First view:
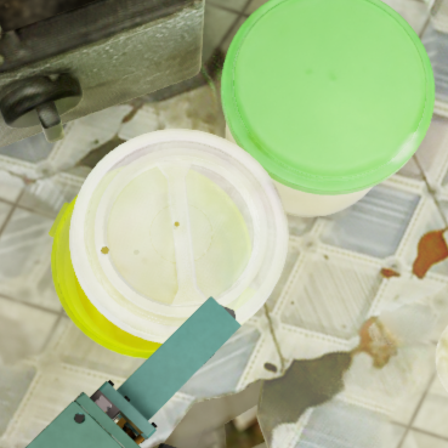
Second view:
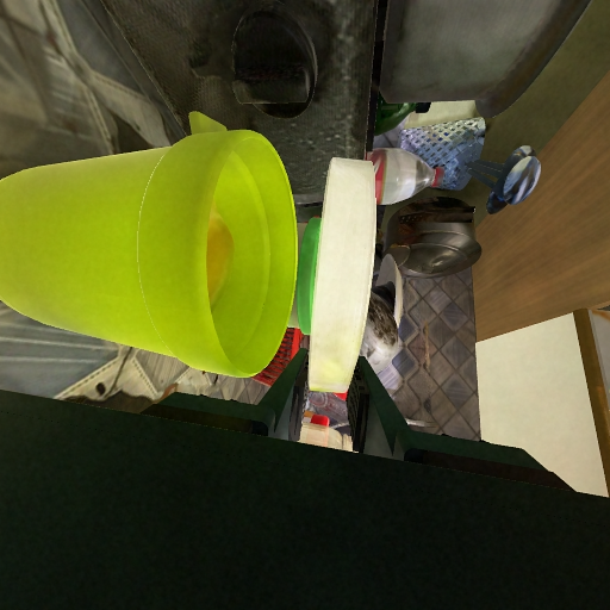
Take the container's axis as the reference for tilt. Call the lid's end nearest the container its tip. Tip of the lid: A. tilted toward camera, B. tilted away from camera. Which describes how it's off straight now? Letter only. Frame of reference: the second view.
A

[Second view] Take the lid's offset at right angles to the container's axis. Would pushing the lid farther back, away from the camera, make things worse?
Yes

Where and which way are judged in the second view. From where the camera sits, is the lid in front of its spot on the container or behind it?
behind

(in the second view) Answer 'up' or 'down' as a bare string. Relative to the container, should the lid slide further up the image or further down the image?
up

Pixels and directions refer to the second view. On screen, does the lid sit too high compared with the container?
No

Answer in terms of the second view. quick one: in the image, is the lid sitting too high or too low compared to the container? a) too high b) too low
b
